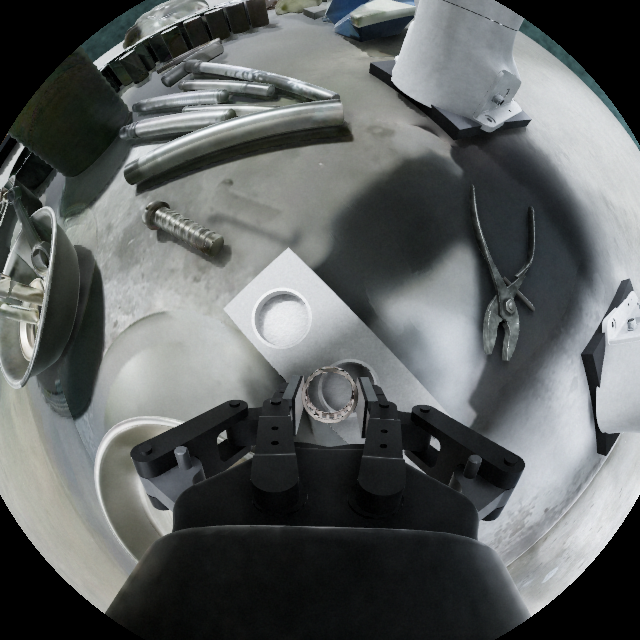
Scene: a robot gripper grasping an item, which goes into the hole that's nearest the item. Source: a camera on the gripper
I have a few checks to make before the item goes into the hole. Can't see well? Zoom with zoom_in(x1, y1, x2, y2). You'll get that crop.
zoom_in(220, 280, 410, 470)
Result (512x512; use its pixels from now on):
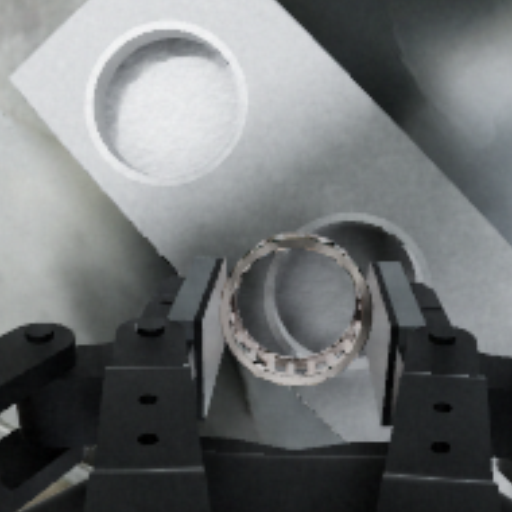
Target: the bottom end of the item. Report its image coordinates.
[296, 300]
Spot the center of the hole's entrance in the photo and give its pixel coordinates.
[349, 296]
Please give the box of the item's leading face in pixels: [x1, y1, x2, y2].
[227, 232, 364, 365]
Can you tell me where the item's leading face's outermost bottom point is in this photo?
[295, 366]
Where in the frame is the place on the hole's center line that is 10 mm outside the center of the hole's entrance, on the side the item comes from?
[352, 303]
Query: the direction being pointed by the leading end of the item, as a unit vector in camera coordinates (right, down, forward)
[0.04, 0.12, 0.99]
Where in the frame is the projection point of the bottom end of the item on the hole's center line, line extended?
[350, 299]
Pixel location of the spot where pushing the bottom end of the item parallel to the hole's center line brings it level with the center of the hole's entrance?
[296, 297]
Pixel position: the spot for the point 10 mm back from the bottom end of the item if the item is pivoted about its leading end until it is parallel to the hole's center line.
[296, 307]
